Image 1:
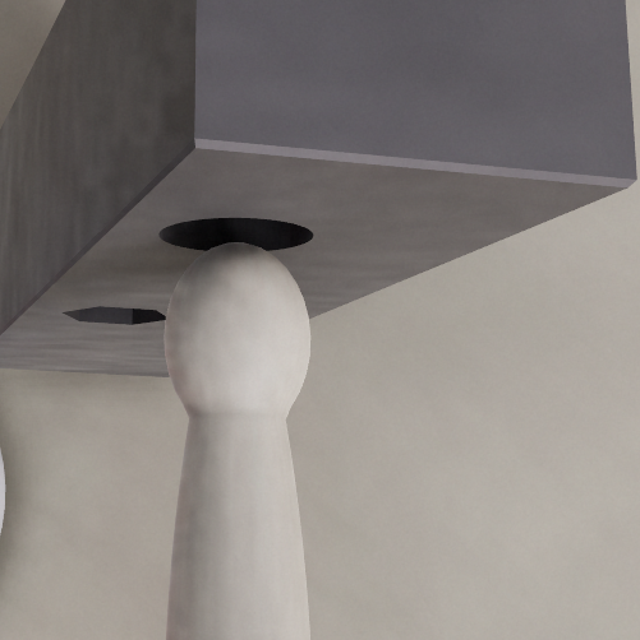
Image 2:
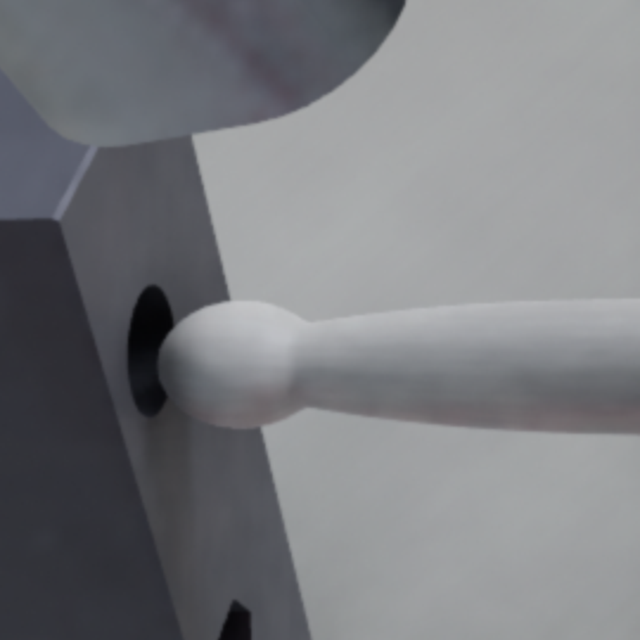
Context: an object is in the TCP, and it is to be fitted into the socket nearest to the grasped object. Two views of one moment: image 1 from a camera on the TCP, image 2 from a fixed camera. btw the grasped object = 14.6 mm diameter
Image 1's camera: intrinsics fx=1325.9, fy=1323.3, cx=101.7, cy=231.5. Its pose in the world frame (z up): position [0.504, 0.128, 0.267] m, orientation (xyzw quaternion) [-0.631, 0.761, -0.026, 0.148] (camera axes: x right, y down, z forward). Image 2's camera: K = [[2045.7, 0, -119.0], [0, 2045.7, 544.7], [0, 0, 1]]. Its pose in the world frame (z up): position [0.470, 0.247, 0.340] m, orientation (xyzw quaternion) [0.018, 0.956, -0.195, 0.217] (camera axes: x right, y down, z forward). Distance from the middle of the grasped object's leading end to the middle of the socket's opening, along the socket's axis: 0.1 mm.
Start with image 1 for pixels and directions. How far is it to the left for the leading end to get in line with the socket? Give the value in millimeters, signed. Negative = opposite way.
+0.1

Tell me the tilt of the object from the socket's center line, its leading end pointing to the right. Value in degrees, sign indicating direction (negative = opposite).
0

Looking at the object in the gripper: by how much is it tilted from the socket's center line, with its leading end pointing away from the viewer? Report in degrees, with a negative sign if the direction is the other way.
0

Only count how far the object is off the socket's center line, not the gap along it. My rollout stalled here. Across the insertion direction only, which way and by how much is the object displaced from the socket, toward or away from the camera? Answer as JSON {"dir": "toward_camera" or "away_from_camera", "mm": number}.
{"dir": "away_from_camera", "mm": 3.0}
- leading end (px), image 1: [236, 243]
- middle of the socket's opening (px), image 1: [235, 236]
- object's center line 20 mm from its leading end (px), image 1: [237, 440]
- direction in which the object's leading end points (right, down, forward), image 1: [0.02, -0.97, 0.23]
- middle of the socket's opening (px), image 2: [151, 351]
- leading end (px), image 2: [160, 364]
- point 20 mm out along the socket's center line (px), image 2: [320, 354]
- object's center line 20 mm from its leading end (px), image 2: [327, 365]
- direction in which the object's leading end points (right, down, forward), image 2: [-0.88, -0.05, 0.48]
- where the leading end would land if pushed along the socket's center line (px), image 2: [159, 364]
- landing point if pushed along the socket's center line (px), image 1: [236, 242]

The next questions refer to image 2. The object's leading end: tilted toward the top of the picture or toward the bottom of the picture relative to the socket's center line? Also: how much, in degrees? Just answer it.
1° down
